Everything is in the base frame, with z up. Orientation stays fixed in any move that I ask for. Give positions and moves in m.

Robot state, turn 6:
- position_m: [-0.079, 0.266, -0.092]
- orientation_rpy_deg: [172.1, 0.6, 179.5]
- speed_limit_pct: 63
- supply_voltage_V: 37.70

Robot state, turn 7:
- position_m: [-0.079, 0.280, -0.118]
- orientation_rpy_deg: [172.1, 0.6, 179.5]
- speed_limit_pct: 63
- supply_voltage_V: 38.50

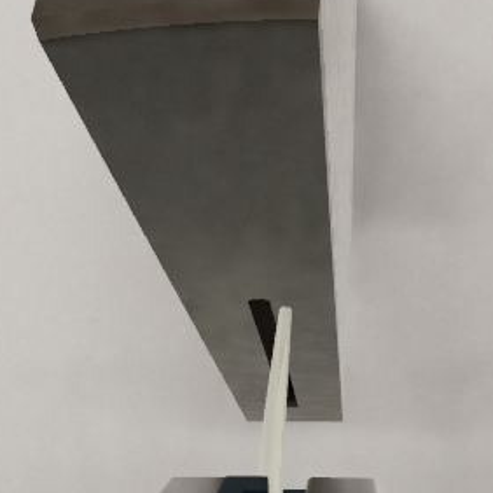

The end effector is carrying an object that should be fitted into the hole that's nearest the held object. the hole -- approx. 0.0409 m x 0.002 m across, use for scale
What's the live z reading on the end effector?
-0.118

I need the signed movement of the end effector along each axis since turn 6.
[0.000, 0.014, -0.026]
